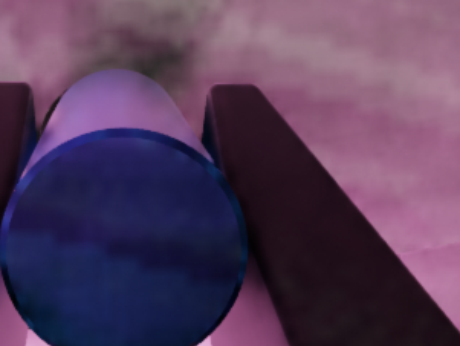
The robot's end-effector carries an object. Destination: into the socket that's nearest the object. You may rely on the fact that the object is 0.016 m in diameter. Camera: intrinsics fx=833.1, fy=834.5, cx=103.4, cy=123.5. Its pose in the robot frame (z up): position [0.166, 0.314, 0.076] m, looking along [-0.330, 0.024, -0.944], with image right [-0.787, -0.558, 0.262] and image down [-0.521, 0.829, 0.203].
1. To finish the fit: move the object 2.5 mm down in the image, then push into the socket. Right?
No. Tilt the object's back end 15° right and 4° down in the image, pivoting on its leading end. Then make that move, and slide it straight in.
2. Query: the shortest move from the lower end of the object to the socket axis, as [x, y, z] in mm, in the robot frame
[-1.8, 1.8, 0.0]
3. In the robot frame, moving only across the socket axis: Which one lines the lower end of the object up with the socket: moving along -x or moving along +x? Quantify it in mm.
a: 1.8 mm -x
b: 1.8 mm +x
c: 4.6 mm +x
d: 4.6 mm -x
a
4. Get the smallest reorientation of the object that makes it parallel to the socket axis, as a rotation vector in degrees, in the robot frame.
[6, -15, 0]
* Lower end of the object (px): [116, 133]
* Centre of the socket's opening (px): [104, 141]
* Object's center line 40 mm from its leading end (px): [121, 215]
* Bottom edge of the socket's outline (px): [104, 204]
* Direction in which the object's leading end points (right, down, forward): [0.00, -0.14, 0.99]
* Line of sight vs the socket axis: 20°
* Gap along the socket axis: 6.8 mm
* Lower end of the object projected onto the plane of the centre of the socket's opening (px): [101, 122]
